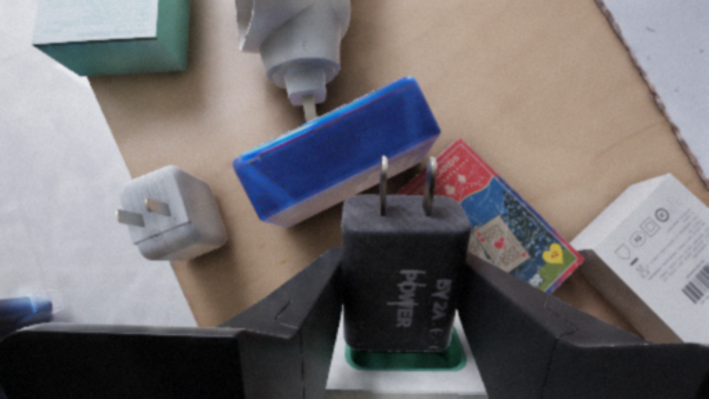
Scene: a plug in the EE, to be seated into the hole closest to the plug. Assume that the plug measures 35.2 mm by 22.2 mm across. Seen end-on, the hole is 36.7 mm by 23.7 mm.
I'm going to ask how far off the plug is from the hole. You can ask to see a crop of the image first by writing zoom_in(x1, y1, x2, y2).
zoom_in(200, 39, 560, 399)
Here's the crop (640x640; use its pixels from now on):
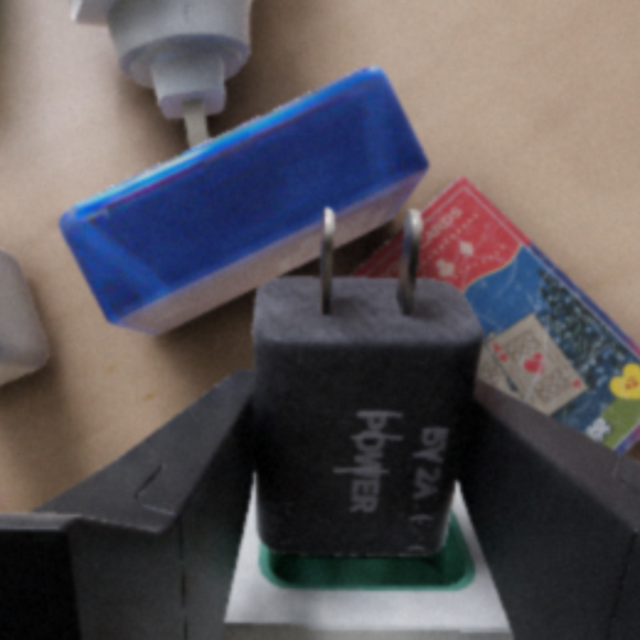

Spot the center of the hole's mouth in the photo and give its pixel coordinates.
[362, 537]

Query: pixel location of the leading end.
[347, 510]

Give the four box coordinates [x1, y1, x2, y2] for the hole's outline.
[267, 497, 465, 586]

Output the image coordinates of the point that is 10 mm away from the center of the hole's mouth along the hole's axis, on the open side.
[363, 494]

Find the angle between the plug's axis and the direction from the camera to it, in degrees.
42.8°

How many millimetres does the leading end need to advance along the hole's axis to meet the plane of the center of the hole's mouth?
5.3 mm

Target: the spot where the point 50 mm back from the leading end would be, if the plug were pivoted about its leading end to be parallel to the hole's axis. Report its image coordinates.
[355, 264]

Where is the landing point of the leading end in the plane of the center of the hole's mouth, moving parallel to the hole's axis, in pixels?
[346, 532]

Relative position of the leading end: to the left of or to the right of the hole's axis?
Left

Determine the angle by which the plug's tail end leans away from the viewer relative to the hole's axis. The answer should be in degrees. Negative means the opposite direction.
-8.1

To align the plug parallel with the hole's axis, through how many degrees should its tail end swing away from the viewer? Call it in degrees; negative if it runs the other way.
8.1

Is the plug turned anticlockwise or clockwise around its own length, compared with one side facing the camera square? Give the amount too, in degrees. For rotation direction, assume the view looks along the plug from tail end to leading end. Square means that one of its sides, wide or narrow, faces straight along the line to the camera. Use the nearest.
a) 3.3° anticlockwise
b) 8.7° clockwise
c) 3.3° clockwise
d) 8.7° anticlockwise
d

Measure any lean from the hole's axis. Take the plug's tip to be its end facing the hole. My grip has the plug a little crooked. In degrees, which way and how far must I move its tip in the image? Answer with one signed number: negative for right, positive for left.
-2.1°

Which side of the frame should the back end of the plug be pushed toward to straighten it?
Left
